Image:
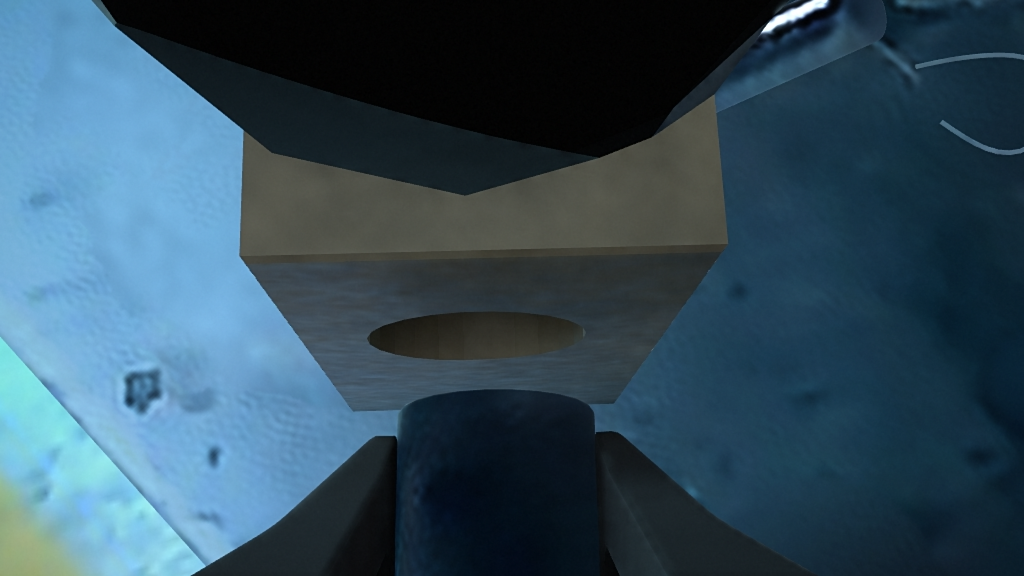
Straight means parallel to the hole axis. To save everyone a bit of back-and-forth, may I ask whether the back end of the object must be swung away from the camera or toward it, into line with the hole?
Away
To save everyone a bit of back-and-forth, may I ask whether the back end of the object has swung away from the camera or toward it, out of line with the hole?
Toward
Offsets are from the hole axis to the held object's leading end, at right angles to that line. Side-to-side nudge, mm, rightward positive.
-2.2 mm
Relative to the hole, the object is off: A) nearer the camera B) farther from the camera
A
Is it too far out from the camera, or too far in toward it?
Too far in toward the camera, 7.7 mm.
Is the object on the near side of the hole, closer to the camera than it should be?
Yes
